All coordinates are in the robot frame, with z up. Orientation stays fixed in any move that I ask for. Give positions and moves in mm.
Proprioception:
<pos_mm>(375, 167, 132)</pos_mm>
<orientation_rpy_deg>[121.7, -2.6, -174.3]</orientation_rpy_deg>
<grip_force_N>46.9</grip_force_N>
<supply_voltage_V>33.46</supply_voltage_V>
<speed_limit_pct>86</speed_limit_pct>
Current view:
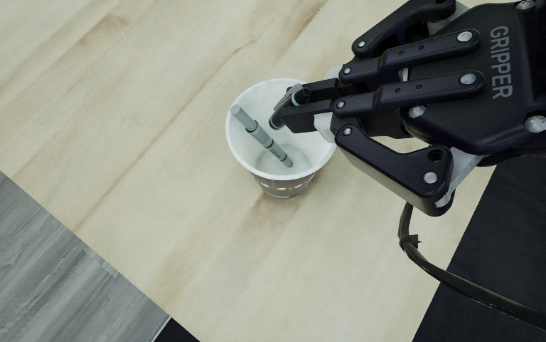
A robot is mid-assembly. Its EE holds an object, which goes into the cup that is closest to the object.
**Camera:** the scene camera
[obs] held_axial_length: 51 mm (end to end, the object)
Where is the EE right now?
(375, 167, 132)
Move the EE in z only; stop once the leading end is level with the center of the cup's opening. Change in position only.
(0, 0, -4)
